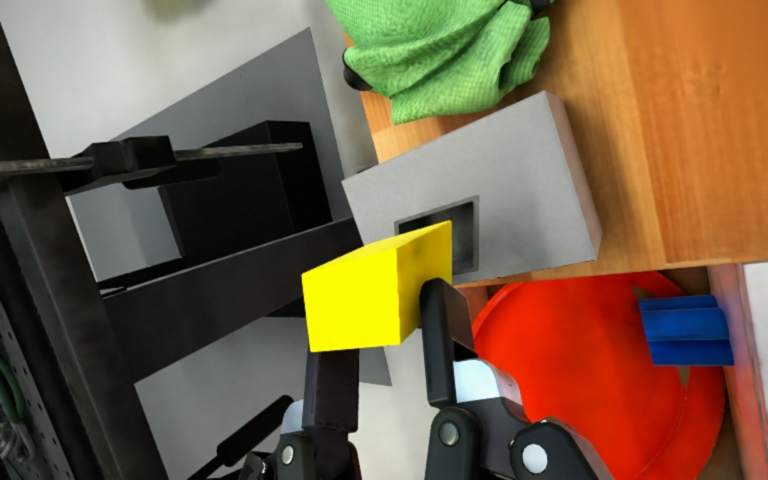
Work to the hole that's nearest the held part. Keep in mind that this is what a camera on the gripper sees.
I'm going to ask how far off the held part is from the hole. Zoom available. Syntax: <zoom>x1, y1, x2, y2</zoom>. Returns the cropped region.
<zoom>320, 110, 560, 350</zoom>
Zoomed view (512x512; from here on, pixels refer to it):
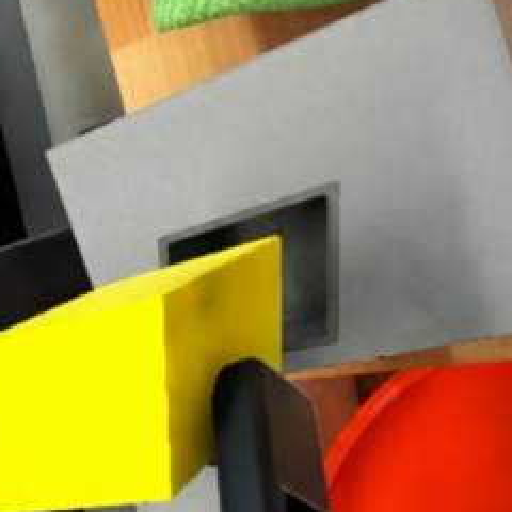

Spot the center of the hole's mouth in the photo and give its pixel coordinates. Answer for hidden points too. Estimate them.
[243, 287]

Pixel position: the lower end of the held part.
[189, 336]

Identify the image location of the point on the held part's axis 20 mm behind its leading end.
[132, 373]

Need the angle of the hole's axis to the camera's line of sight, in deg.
29

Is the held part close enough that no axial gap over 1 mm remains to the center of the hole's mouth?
No

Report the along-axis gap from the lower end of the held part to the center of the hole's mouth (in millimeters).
32.8

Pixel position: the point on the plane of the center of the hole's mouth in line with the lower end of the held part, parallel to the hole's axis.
[258, 291]

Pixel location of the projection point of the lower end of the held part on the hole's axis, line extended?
[172, 332]
